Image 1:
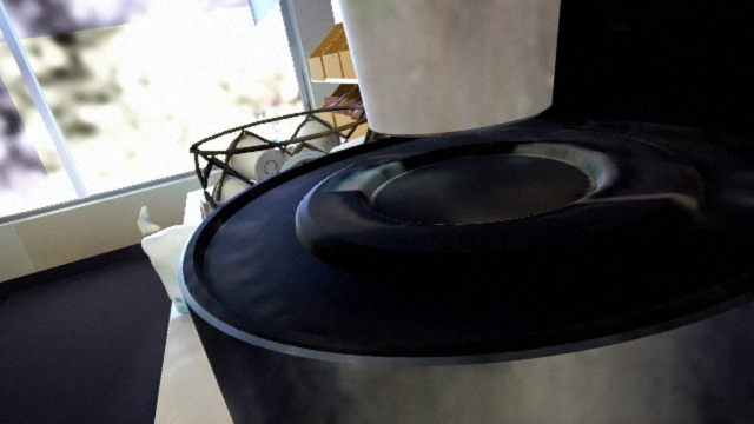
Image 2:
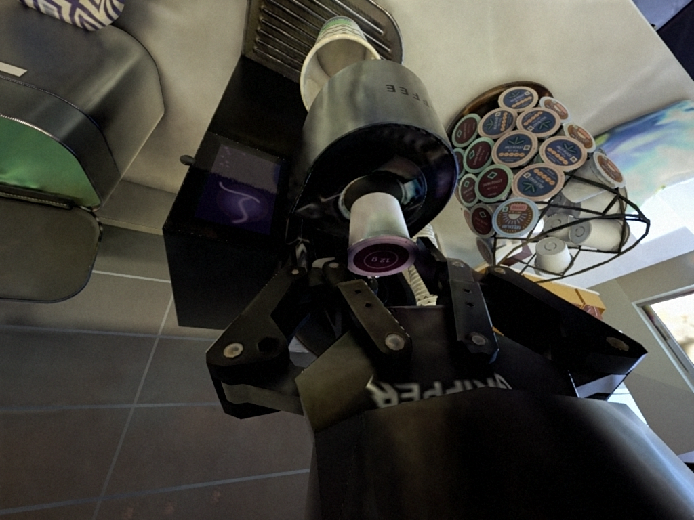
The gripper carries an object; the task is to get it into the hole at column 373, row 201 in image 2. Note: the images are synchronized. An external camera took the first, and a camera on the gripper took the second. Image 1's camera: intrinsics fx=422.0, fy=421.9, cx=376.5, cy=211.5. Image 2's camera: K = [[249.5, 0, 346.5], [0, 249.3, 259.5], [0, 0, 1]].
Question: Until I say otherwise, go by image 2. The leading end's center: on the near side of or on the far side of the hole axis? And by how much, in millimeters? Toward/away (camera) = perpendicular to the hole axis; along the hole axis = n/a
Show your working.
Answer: Image 2: leading end at [374, 209], hole at [373, 201]
Image 1: leading end at [456, 116], hole at [474, 172]
Let g be the gap along the axis, d the offset away from image 2's camera, and s the offset to the right in image 2
s ≈ 0.4 mm
In image 2 it looks 6.2 mm out along the axis: 0.71 g + 0.7 d = 6.2
In image 1 it looks 12.1 mm out along the axis: 0.95 g + 0.29 d + 0.11 s = 12.1
Solving: g = 14.5 mm, d = -5.8 mm
Answer: 5.8 mm to the near side

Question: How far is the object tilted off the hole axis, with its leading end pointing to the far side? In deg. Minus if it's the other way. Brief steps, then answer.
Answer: If it were straight, the object would be seen about 47° from end-on
It's seen about 48° from end-on
Its back end leans 48 - 47 = 1° to the far side, so its leading end points to the near side
Answer: -1

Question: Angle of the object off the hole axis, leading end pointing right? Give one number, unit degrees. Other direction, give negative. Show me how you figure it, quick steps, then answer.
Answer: Leading end at [374, 209]
30 mm back along its center line: [378, 241]
If it were straight, that would be at [379, 241]
The difference has a component of 0.5 px left
At about 1.44 px/mm, that's 0.5 / 1.44 = 0.3 mm
Its back end leans asin(0.3 / 30) = 1° that way, so its leading end points right
Answer: 1
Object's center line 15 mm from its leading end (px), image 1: [449, 39]
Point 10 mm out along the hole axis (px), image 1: [470, 129]
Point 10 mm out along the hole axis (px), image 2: [374, 211]
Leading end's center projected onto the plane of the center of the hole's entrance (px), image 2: [373, 196]
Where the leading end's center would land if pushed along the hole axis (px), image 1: [463, 180]
